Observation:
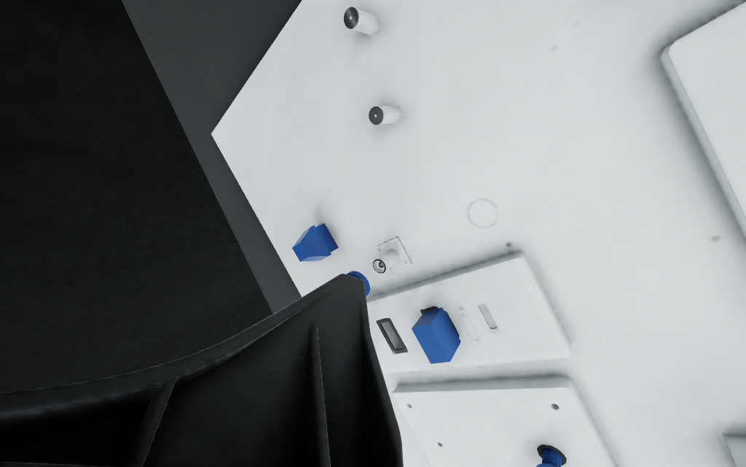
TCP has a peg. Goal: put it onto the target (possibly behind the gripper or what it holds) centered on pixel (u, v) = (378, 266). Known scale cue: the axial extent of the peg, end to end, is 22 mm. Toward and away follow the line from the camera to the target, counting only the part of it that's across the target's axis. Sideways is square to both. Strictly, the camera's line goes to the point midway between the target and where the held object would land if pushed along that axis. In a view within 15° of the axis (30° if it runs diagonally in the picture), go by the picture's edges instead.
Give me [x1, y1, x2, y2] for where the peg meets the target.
[330, 220, 430, 320]
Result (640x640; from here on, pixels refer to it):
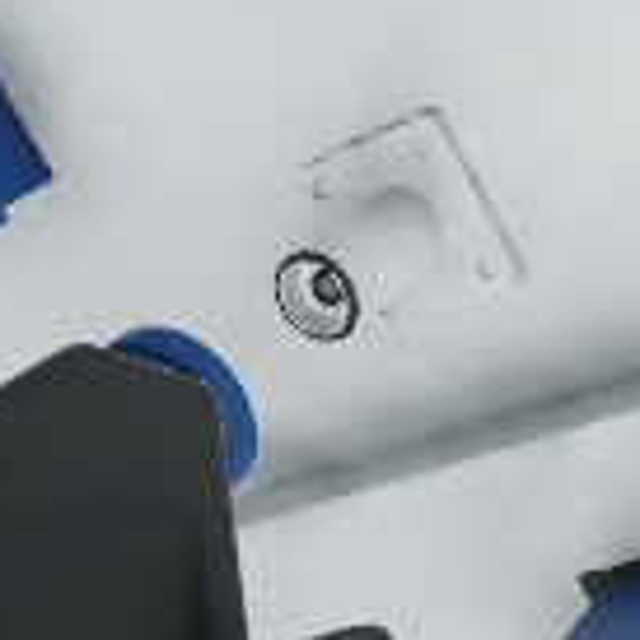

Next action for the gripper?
It's lined up and straight, so slide it straight on.

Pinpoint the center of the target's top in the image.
[313, 299]

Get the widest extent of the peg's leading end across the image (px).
191

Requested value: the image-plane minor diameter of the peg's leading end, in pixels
134

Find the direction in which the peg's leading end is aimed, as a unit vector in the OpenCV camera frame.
[0.52, -0.33, 0.79]

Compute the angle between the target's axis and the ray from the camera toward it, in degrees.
42

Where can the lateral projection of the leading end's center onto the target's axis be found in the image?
[175, 406]

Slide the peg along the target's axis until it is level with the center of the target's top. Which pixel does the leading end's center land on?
[317, 301]
